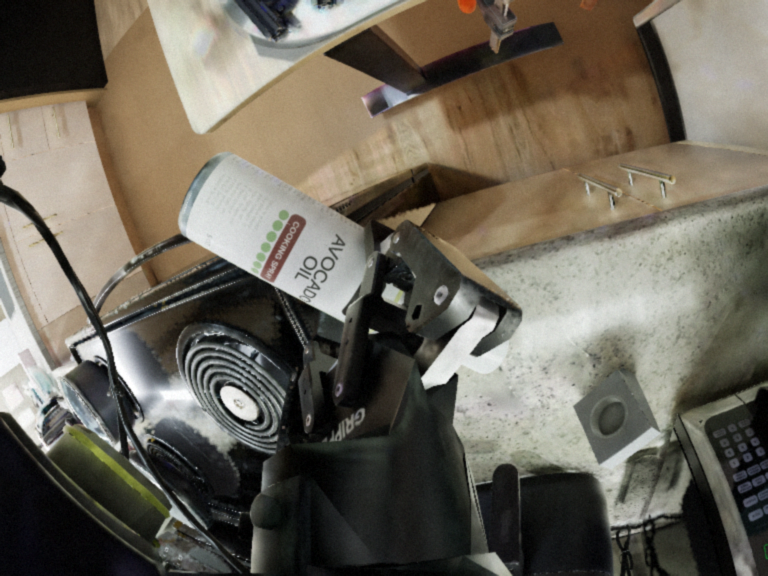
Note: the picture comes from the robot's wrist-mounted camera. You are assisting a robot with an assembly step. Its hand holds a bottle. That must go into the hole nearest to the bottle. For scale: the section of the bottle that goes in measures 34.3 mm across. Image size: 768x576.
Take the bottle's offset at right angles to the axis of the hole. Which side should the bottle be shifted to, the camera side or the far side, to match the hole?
The camera side, 14.8 mm.
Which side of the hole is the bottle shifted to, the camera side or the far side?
The far side, 14.8 mm.
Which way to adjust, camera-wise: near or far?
Near.
